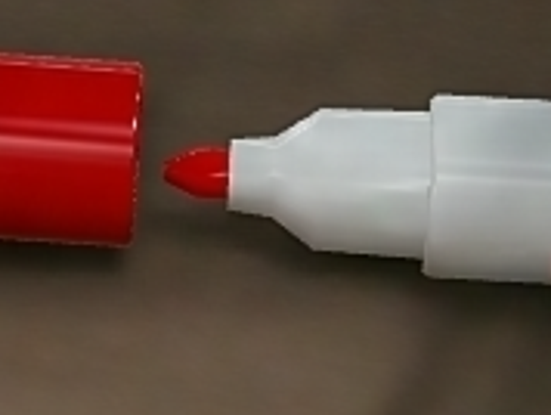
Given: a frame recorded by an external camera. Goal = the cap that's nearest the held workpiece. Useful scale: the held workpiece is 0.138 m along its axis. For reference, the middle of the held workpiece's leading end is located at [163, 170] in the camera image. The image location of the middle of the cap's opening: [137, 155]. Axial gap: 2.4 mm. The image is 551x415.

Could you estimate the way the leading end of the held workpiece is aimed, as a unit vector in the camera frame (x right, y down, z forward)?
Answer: [-1.00, -0.05, -0.01]
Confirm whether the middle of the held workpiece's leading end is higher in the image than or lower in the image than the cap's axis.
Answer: Lower
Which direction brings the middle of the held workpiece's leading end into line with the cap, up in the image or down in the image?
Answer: Up
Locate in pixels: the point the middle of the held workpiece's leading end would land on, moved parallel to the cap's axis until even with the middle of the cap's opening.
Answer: [136, 169]
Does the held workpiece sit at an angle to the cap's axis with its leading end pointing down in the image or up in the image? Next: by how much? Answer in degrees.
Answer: Down, 1 deg
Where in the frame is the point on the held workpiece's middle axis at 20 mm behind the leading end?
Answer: [383, 183]
